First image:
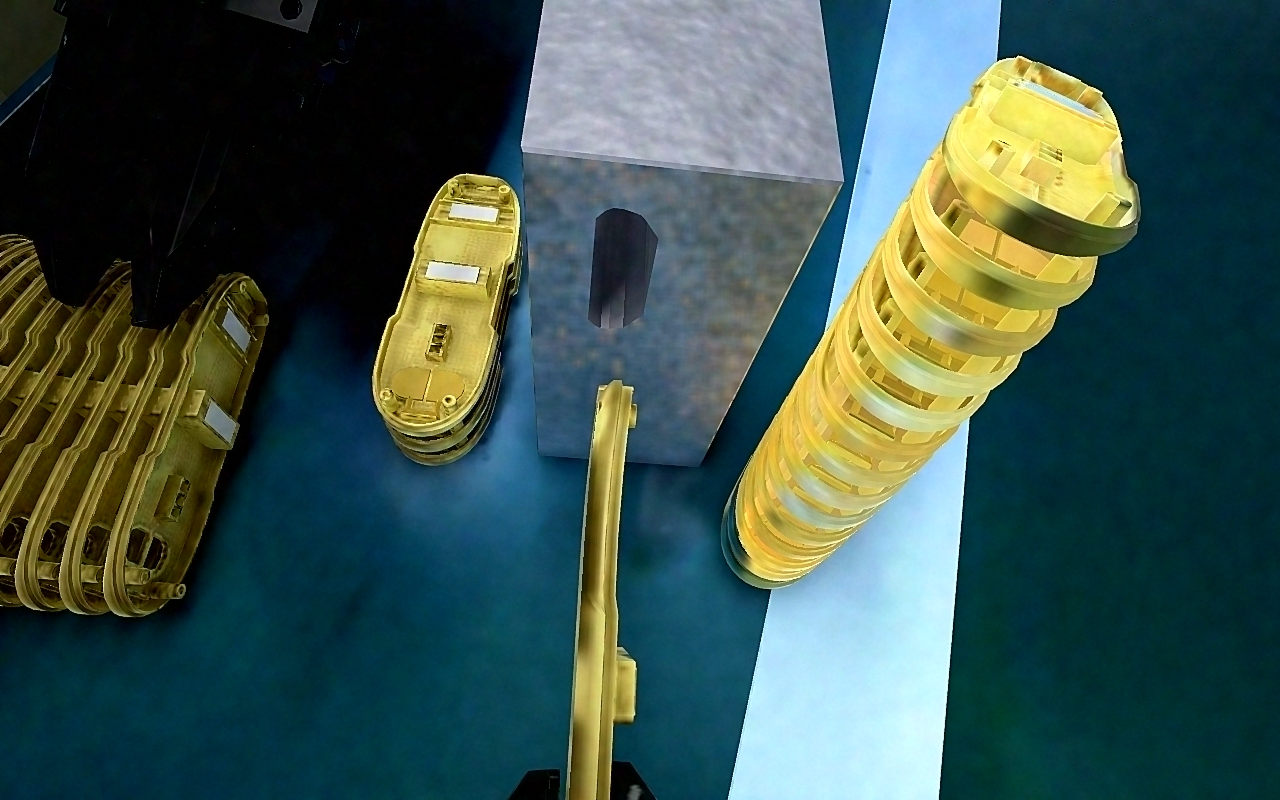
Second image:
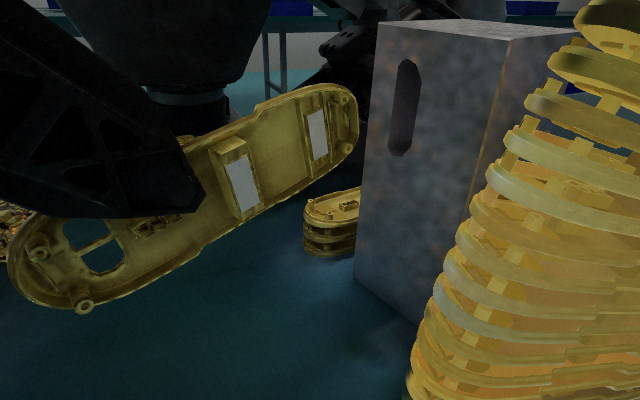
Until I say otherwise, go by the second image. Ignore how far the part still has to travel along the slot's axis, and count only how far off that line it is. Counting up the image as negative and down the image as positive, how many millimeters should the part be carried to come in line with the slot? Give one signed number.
+2.9 mm

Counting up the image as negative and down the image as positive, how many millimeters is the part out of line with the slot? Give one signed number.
-2.9 mm

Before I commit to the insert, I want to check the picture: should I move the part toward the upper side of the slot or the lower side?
Move it toward the lower side in the picture.

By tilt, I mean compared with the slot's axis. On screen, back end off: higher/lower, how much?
Lower, 11.5°

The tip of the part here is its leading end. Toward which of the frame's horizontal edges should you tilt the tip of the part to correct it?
Toward the bottom edge

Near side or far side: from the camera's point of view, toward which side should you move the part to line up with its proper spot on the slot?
Far side

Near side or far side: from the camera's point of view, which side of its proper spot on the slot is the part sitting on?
Near side

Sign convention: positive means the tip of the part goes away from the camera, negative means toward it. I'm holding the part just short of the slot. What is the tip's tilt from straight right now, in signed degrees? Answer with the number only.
-4.2
